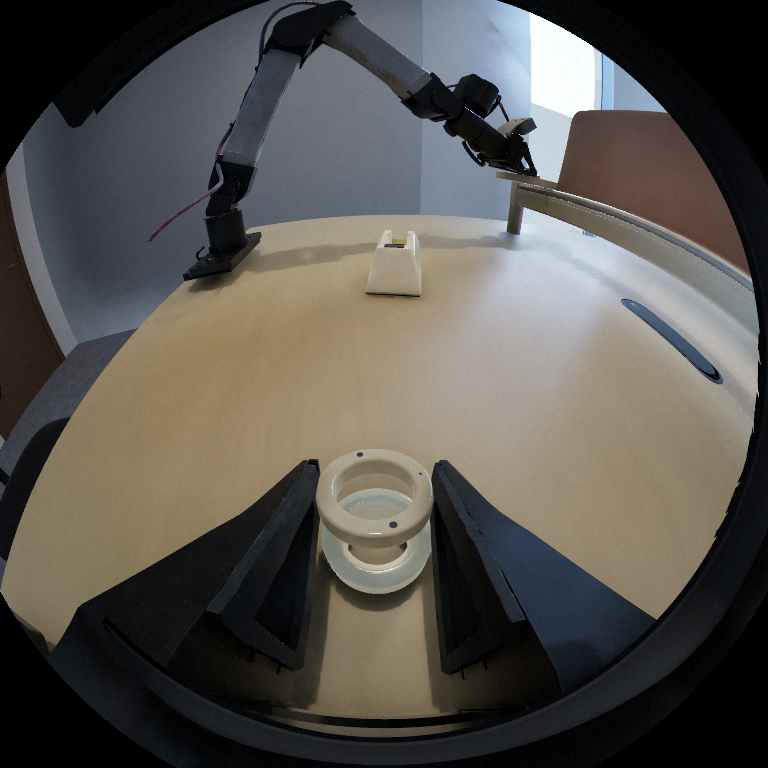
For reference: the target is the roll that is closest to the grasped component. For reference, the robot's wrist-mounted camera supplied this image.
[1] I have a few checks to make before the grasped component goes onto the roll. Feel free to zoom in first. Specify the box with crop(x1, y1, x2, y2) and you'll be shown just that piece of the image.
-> crop(240, 410, 490, 660)
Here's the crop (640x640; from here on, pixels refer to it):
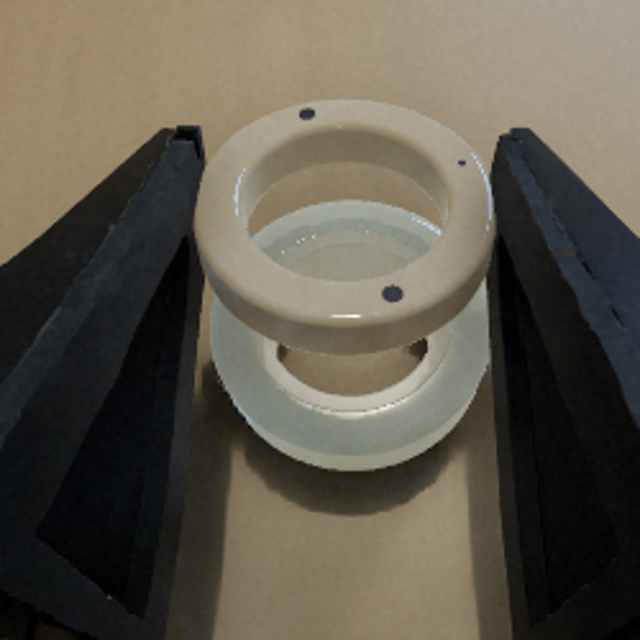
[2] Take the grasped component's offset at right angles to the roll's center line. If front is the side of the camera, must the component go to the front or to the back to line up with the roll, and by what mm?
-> To the front, 3.9 mm.
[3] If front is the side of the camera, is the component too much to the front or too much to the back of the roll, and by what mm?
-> Too much to the back, 3.9 mm.
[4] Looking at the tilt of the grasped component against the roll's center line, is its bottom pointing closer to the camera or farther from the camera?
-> closer
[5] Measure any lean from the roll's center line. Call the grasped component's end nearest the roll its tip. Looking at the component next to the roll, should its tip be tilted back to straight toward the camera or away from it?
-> Its tip should be tilted back away from the camera.
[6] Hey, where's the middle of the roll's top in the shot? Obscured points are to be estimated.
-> (350,316)
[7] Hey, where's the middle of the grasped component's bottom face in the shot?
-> (345,235)
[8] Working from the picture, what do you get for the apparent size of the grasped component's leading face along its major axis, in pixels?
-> 292 px
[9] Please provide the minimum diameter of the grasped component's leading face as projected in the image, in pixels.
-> 222 px
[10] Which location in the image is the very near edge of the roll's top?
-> (359,452)
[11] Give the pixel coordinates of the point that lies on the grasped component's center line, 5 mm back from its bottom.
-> (345,211)
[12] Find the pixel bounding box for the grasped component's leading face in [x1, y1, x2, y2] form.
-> [200, 136, 491, 359]
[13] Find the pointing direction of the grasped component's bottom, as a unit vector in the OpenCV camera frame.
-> [-0.01, 0.88, 0.48]
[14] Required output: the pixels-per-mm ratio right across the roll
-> 6.6
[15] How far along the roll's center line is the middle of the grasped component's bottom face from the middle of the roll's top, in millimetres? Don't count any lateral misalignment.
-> 20.7 mm
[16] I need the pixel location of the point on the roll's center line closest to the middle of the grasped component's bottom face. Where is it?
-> (347,261)
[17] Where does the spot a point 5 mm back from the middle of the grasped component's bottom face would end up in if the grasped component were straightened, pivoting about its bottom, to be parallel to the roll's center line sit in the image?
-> (344,218)
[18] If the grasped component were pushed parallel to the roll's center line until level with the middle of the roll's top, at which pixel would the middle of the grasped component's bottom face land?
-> (348,294)
